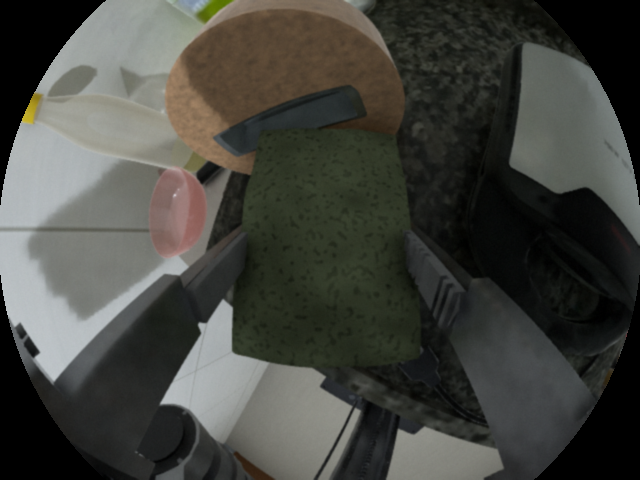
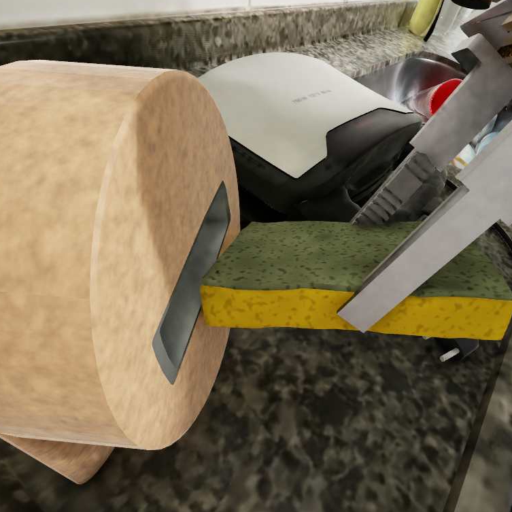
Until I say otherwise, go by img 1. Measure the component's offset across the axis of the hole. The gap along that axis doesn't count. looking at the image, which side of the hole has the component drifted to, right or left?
right
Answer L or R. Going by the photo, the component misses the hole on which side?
R
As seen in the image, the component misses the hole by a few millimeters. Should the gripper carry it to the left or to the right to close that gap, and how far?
To the left, 25 mm
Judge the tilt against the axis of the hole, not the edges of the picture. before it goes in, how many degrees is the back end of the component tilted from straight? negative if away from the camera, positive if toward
+3°
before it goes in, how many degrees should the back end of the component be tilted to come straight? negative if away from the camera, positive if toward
-3°
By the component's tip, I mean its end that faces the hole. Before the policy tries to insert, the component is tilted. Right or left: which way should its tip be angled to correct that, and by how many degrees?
Left, 2 degrees
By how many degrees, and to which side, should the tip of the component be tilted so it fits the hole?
2° to the left
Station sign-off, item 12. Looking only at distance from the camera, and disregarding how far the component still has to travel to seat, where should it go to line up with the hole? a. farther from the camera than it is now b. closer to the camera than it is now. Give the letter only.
b
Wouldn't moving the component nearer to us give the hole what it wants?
Yes
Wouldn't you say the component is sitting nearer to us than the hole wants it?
No
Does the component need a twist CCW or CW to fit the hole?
It needs a 21° twist CCW.
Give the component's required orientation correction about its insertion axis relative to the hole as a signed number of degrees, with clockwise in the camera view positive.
-21°
